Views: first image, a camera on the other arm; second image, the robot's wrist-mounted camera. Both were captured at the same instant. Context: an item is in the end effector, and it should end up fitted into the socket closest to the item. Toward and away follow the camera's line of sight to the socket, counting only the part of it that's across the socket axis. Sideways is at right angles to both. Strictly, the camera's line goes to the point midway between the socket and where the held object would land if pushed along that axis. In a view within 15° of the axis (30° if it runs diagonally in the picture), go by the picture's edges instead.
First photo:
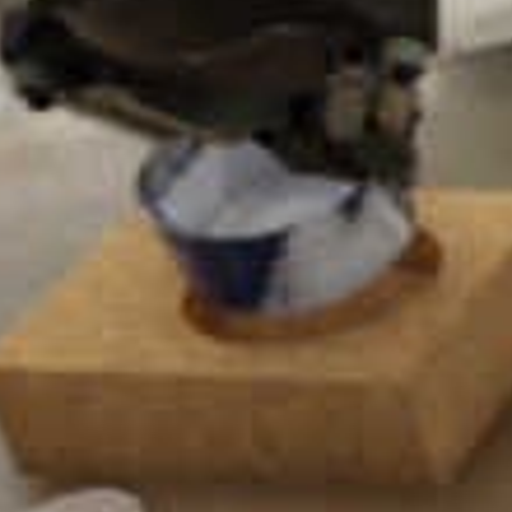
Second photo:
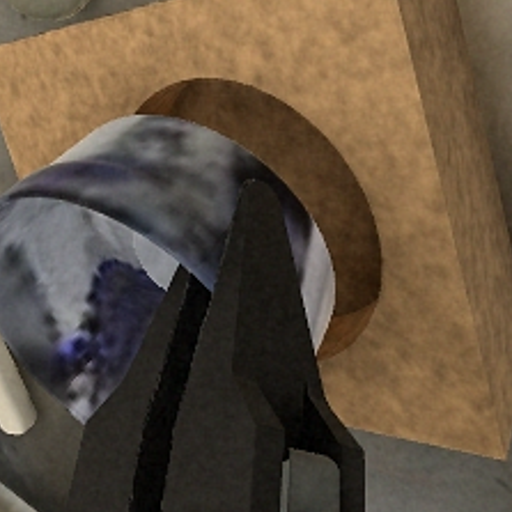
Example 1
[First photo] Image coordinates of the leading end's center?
(302, 242)

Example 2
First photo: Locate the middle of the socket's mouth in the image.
(313, 278)

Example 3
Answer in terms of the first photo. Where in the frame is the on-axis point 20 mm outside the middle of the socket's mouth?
(290, 211)

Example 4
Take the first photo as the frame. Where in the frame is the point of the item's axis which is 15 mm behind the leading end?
(281, 198)

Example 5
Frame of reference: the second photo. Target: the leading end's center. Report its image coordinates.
(198, 237)

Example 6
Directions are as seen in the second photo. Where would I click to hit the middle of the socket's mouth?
(233, 226)

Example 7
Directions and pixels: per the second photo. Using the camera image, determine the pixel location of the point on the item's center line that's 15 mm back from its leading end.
(156, 292)

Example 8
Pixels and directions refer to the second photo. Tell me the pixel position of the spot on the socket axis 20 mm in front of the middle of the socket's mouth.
(174, 279)

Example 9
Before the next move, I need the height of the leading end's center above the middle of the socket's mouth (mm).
9 mm

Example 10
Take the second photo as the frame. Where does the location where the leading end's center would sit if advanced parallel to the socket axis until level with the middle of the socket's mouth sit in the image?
(224, 215)

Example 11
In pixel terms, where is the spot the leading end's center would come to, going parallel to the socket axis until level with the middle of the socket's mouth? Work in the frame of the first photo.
(312, 273)

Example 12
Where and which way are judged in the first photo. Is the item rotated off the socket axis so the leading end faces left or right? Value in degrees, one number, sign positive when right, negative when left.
4

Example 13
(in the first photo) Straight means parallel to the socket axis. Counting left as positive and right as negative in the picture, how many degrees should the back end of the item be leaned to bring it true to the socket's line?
-4°

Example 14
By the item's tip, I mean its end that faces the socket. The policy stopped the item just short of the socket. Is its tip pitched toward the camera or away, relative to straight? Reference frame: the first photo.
Its tip is pitched away from the camera.

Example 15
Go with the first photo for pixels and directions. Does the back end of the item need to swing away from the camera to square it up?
Yes

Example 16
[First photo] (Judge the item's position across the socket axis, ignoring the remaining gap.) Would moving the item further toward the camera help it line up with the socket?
Yes

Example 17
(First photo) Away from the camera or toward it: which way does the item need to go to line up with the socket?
toward
